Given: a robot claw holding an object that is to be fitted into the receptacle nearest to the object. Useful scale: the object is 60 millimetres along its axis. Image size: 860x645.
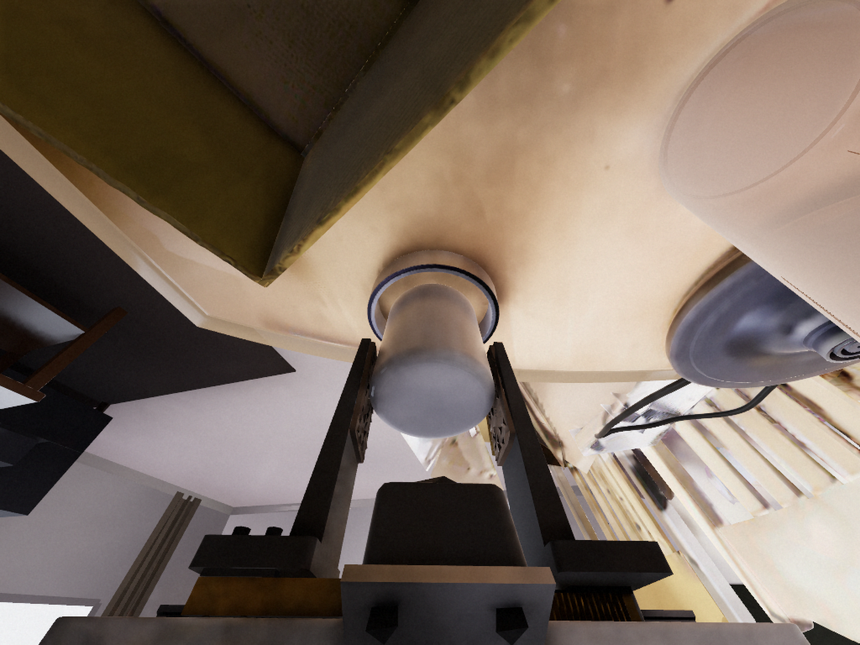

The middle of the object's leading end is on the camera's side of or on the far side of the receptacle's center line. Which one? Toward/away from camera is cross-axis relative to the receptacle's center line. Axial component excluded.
Camera's side
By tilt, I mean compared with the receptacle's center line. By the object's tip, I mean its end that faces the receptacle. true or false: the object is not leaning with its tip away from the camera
false
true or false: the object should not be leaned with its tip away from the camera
true
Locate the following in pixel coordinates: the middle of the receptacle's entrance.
[432, 320]
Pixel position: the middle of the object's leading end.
[432, 321]
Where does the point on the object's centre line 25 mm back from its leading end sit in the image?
[432, 348]
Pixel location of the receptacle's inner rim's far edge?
[431, 357]
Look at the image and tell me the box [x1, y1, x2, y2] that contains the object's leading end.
[388, 282, 475, 355]
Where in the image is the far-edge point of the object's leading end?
[431, 355]
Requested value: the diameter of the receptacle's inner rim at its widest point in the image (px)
116
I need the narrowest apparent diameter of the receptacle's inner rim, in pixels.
85
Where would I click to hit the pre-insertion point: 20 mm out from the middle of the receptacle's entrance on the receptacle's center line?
[432, 345]
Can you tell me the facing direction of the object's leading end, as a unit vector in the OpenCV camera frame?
[0.01, -0.55, 0.84]
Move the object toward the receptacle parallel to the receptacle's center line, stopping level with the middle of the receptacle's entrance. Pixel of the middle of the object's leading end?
[432, 313]
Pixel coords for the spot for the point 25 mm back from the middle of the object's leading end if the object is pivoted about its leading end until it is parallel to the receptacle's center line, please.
[431, 355]
